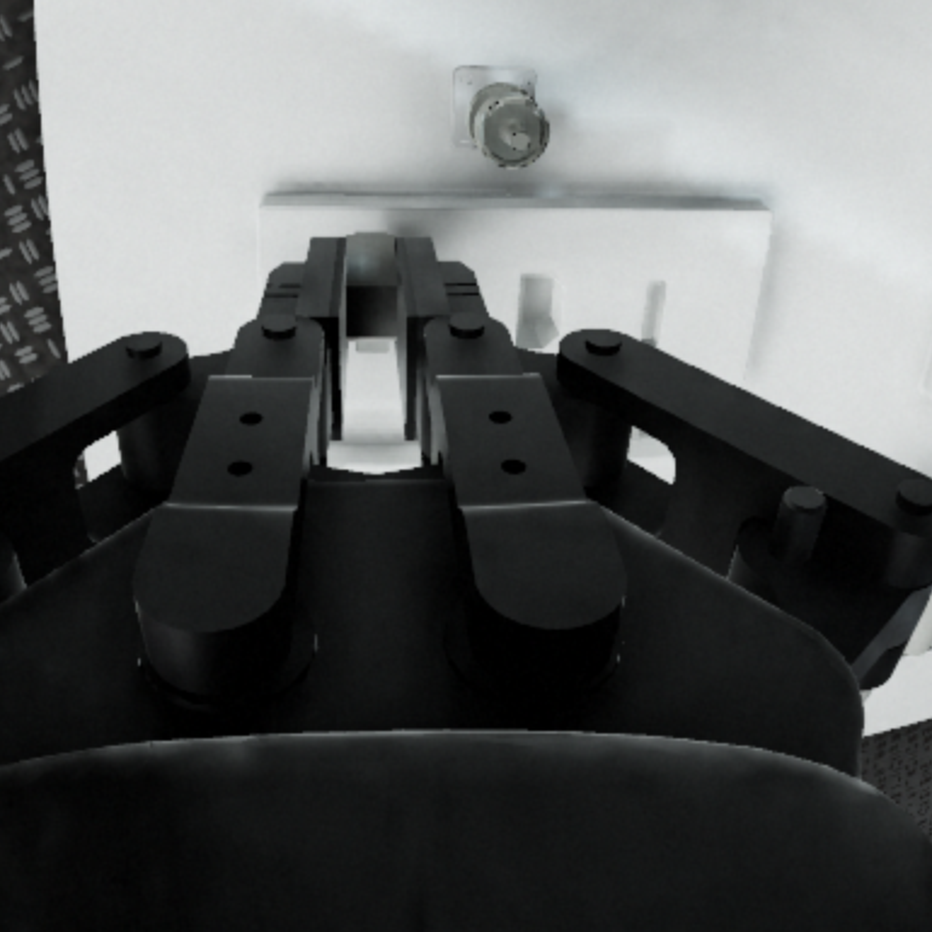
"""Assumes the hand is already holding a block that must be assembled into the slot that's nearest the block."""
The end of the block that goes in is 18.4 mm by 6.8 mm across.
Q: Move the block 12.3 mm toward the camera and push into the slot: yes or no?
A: No. That move goes the wrong way. Swing the block's back end 7 deg away from the camera, pivoting on its leading end. Move the block 12.3 mm away from the camera. Then push it straight in.
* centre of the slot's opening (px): (373, 313)
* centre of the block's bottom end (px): (371, 274)
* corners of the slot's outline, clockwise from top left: (356, 272), (391, 272), (389, 352), (355, 352)
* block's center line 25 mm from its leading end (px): (371, 311)
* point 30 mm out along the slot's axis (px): (373, 379)
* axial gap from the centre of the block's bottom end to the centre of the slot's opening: 7.6 mm
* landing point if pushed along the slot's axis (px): (371, 261)
